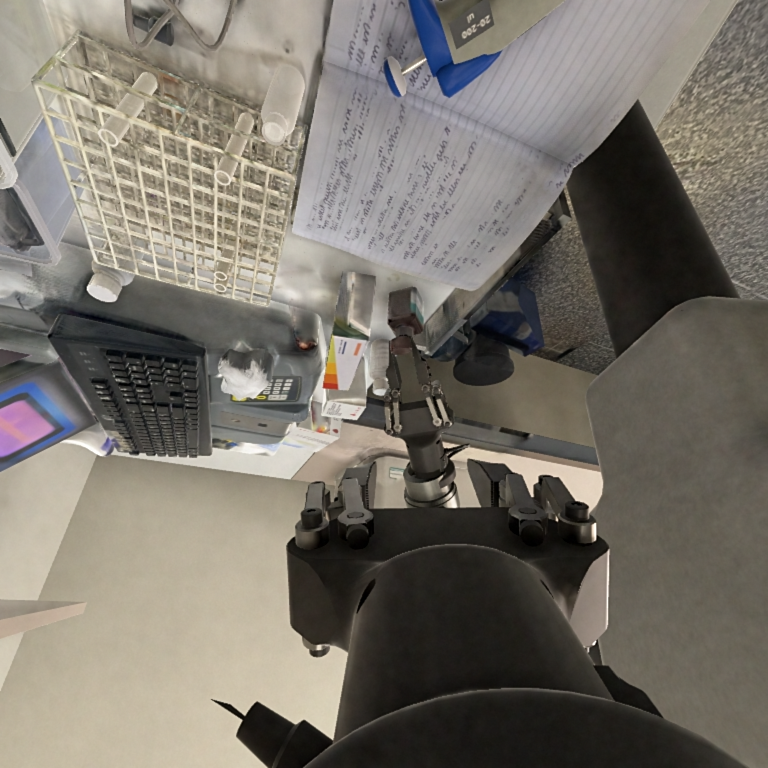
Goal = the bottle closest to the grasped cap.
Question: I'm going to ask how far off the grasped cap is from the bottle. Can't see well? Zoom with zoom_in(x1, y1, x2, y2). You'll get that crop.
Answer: zoom_in(350, 310, 450, 410)
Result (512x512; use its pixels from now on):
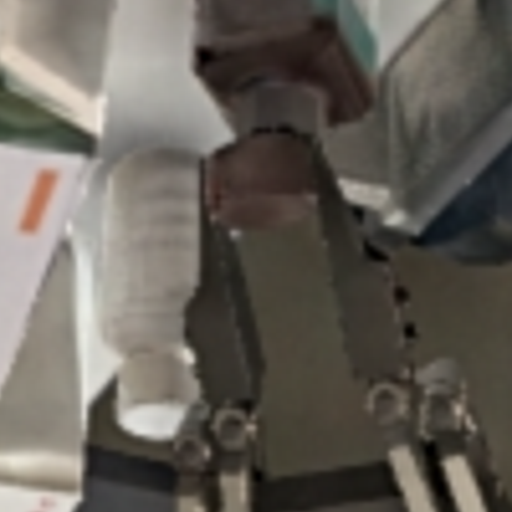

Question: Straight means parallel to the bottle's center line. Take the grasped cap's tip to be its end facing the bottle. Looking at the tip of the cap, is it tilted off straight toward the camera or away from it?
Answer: Toward

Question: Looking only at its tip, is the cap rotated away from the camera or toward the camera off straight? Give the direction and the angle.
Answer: Toward the camera, 13°

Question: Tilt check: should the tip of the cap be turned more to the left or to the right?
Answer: right

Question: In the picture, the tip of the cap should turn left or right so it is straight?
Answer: right

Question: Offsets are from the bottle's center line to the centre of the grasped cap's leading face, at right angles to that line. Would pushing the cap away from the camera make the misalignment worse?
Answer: No

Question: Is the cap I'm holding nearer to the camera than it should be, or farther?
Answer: It's nearer than it should be.

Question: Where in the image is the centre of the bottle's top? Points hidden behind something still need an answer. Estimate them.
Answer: [280, 151]

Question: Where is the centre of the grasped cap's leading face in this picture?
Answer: [261, 155]

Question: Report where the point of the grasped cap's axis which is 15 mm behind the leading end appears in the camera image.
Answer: [266, 213]

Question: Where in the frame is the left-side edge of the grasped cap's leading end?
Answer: [204, 160]

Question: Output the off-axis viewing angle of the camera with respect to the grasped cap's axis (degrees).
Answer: 69°

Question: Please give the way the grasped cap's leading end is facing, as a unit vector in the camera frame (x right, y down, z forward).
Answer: [-0.08, -0.96, 0.26]

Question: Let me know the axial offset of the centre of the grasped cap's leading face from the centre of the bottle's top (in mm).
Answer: 3.9 mm

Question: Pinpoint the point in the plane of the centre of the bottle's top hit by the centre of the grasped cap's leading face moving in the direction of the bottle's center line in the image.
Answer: [261, 142]

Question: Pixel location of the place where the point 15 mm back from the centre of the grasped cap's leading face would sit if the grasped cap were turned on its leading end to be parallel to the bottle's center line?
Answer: [259, 207]
